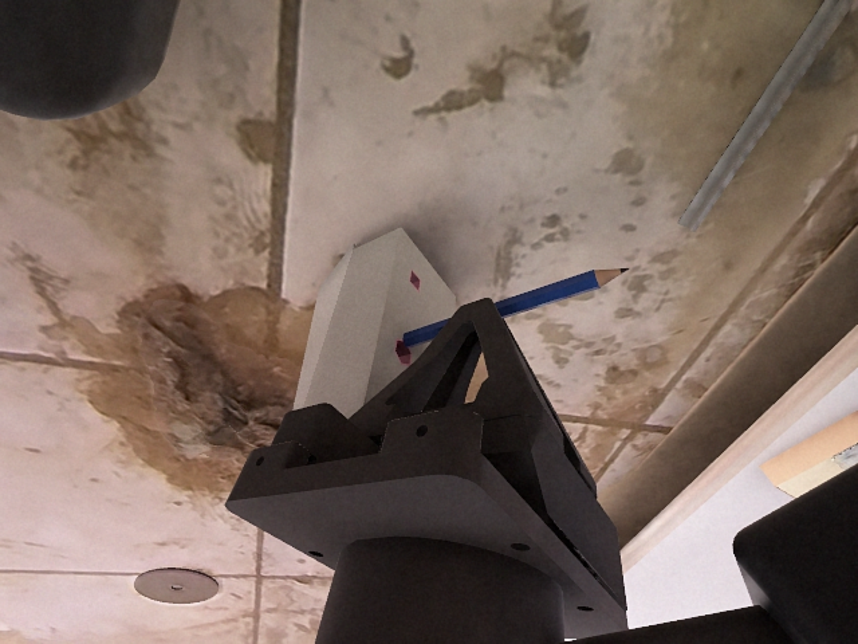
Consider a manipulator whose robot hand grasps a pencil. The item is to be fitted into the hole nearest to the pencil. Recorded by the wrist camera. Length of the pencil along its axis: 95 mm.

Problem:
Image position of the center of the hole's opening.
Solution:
[403, 352]
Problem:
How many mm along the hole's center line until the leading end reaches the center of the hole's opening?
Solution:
1.8 mm
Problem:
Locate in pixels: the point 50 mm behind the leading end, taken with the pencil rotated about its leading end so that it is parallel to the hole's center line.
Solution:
[510, 307]
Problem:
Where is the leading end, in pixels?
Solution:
[407, 340]
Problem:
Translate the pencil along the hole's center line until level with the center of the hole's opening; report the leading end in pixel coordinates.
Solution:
[403, 341]
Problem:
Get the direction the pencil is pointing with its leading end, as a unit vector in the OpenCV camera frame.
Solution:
[-0.84, 0.28, 0.46]
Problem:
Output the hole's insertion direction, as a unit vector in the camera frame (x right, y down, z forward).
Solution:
[-0.84, 0.29, 0.45]
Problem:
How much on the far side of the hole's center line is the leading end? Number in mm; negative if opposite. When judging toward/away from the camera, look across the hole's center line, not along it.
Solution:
3.0
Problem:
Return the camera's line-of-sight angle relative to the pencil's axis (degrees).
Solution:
59°
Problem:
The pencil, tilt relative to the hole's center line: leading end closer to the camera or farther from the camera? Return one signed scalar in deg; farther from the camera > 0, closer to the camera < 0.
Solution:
1
